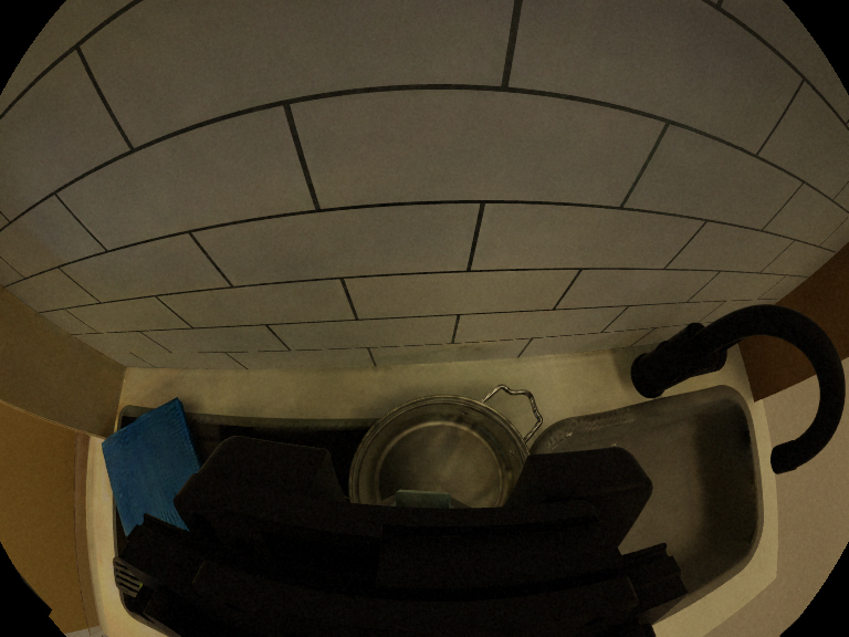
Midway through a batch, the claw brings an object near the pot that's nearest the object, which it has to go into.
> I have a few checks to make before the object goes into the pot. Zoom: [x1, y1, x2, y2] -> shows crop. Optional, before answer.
[240, 217, 660, 637]
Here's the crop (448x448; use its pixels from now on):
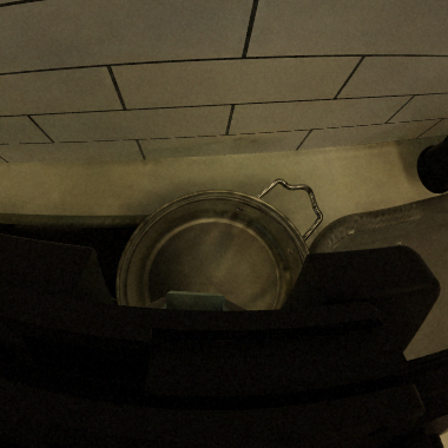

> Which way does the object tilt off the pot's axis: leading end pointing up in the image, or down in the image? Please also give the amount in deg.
Unclear from this view: probably between 64° up and 10° down. I'd look again from closer, or from another side.

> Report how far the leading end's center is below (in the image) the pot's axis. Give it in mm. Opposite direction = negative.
+14

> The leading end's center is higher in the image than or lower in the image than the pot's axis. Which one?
Lower

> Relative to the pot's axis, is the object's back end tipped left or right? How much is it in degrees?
Hard to tell from this view: somewhere between 24° left and 51° right. I'd look again from closer, or from another side.
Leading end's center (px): x=194, y=315
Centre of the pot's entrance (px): x=217, y=286
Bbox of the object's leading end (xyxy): [166, 290, 221, 340]
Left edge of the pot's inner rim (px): x=119, y=283
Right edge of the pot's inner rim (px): x=312, y=280
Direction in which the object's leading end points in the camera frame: [-0.01, 0.45, 0.90]

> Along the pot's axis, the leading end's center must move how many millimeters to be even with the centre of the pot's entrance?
Unclear when looking along the axis: roughly 5 to 24 mm. A look from the side would settle it.
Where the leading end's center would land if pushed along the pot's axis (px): x=194, y=314
